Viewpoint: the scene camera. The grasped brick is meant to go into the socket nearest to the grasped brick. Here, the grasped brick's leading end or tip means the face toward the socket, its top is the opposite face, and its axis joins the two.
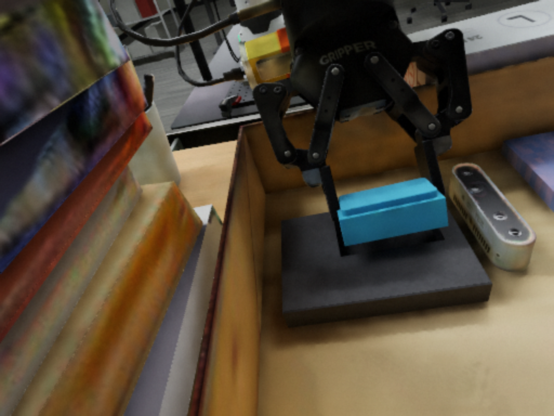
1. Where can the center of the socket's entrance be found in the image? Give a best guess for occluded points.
x=385, y=229
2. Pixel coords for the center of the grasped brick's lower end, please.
x=389, y=225
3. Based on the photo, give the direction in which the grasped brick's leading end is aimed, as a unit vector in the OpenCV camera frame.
[0.26, 0.90, 0.34]
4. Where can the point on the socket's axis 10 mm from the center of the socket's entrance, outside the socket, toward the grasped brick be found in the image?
x=384, y=219
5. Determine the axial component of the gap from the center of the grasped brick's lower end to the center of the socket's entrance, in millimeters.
11.7 mm
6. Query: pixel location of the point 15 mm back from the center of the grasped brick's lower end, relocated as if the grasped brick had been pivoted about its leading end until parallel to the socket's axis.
x=389, y=209
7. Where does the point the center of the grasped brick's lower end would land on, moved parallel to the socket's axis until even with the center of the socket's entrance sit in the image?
x=390, y=237
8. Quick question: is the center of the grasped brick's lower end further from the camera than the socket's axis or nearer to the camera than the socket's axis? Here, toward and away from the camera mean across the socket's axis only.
Nearer
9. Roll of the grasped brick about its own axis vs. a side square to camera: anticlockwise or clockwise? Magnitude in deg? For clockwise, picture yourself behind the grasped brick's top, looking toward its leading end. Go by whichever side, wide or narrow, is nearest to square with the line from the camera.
Anticlockwise, 8°
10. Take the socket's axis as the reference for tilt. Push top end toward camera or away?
toward
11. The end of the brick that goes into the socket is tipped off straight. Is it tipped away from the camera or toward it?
toward
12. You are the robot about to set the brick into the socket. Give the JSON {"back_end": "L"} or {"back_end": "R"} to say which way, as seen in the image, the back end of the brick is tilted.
{"back_end": "L"}
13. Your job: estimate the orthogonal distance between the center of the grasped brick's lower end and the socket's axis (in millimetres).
8.9 mm
